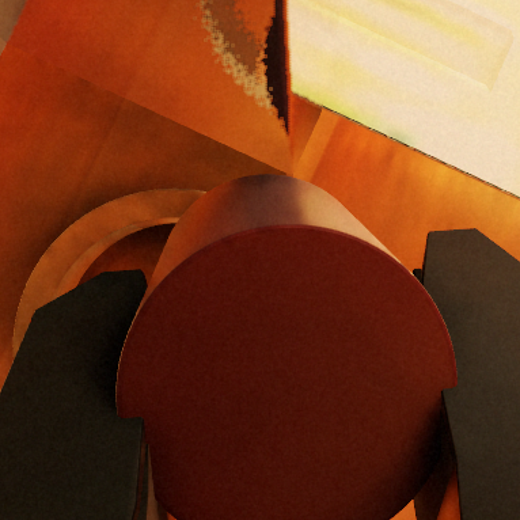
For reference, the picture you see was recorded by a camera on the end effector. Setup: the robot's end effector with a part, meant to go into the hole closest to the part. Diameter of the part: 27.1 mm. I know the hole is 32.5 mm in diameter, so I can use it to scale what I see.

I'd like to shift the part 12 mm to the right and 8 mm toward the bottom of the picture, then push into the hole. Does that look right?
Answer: Not yet. That move goes the wrong way. Swing the part's rear end 9.4° toward the top of the picture, pivoting on its leading end. Shift the part 12 mm to the left and 8 mm toward the bottom of the picture. Then push it straight in.
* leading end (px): [267, 279]
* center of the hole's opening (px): [172, 344]
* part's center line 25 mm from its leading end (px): [275, 322]
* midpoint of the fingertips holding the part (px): [276, 311]
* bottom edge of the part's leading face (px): [266, 383]
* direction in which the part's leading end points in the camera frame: [-0.11, -0.12, 0.99]
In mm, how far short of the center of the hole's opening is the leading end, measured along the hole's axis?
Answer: Hard to tell when looking along the axis: about 0 to 13 mm. A look from the side would settle it.
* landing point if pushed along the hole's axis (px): [266, 279]
